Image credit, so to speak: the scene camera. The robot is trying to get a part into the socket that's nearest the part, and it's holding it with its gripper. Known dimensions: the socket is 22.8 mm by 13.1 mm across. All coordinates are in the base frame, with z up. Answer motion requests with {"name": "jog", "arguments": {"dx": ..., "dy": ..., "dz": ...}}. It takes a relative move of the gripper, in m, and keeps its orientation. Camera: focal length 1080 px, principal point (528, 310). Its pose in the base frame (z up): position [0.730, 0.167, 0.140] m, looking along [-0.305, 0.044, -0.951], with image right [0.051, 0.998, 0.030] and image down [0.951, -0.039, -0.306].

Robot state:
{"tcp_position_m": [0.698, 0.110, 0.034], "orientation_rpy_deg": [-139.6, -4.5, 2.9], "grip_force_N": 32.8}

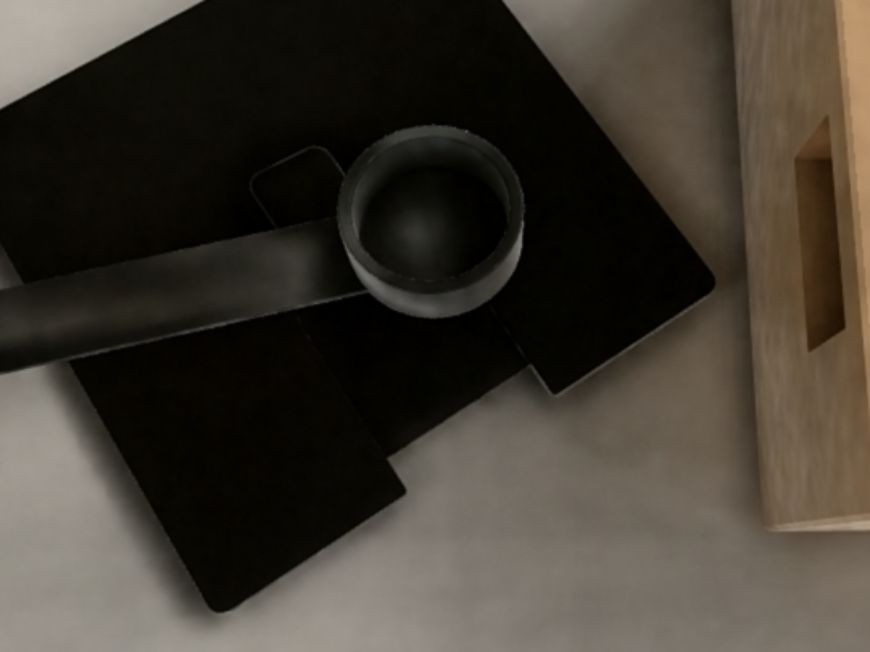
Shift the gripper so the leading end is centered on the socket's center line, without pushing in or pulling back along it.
{"name": "jog", "arguments": {"dx": 0.004, "dy": 0.000, "dz": -0.001}}
